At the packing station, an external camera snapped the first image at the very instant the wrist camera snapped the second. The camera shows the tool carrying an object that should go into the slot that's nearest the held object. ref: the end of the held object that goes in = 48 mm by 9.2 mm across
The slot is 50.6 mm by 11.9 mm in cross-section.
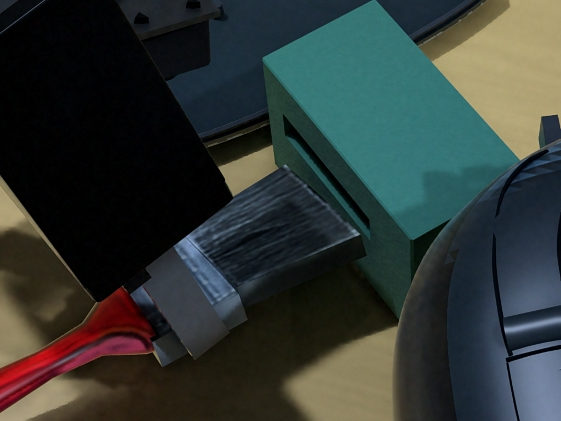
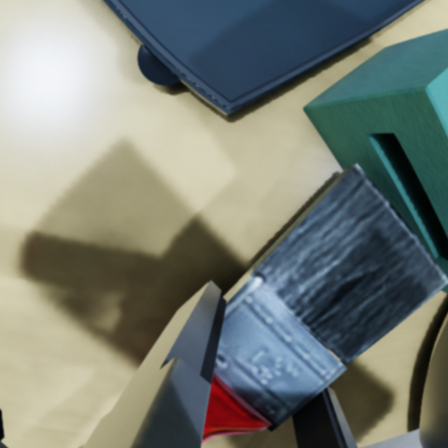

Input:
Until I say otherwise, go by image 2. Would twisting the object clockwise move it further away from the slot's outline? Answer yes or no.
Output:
No
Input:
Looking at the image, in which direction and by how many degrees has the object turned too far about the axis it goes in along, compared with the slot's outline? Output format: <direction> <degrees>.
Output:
counterclockwise 18
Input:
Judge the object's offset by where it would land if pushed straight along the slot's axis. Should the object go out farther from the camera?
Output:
No
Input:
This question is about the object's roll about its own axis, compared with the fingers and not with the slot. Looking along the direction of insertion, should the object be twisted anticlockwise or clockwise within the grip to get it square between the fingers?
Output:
clockwise
